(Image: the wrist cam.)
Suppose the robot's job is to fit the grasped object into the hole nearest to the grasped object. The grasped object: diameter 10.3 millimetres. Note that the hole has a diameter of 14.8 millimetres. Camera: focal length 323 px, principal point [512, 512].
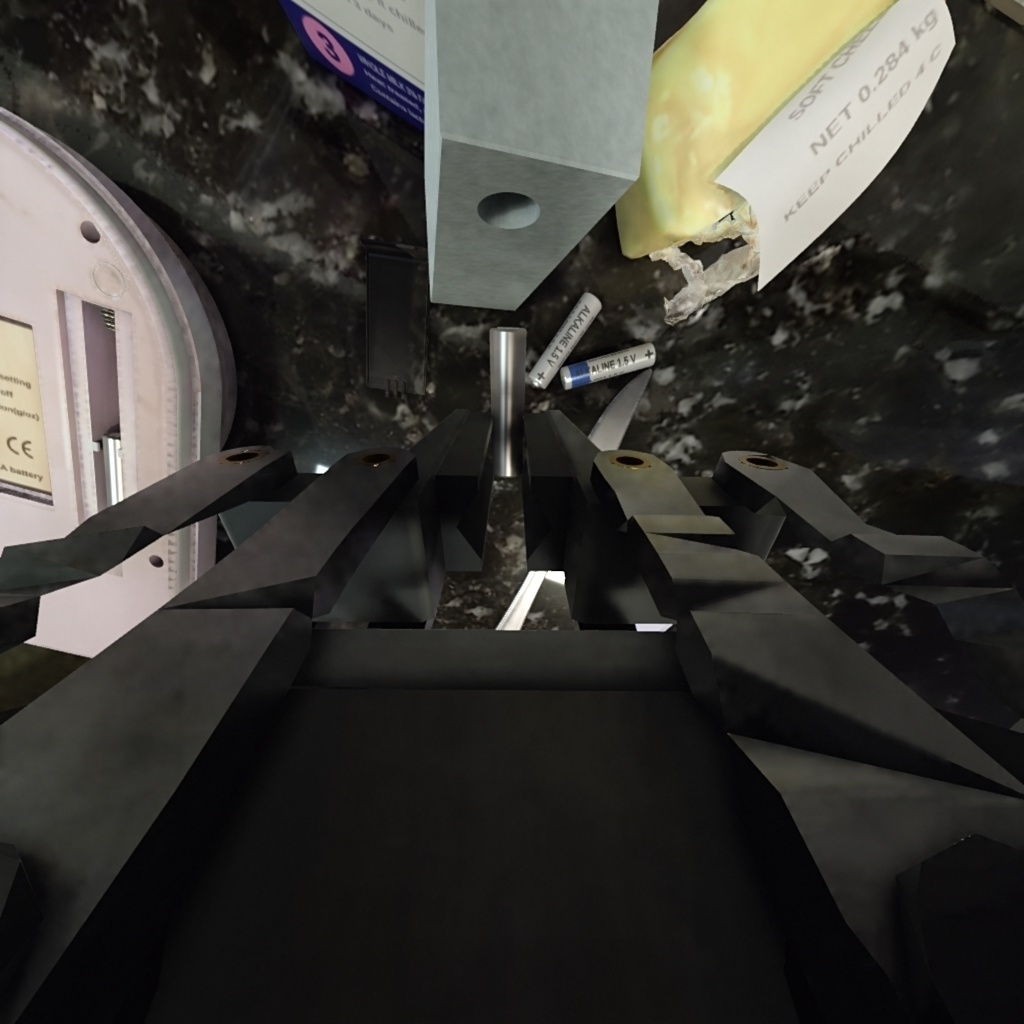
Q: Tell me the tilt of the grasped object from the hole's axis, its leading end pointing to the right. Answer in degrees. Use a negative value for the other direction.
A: -0.8

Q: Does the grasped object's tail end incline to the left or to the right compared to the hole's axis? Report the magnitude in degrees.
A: Right, 0.8 degrees

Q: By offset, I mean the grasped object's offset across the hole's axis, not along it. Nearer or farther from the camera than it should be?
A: farther

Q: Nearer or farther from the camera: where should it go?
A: nearer

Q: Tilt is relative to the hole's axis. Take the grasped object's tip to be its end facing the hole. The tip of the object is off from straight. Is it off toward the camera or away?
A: toward

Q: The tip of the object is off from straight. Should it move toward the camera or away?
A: away

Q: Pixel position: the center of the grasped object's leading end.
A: [508, 327]

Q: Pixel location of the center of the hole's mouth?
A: [508, 212]

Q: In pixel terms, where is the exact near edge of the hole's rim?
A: [509, 191]

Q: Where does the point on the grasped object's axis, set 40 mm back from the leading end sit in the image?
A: [507, 463]

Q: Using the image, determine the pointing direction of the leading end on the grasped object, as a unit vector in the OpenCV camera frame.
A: [0.01, -0.86, -0.50]

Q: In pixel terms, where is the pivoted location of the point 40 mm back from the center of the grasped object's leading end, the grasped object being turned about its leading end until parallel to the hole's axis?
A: [505, 470]

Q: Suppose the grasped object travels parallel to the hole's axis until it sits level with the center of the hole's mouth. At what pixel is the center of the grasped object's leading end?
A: [509, 227]
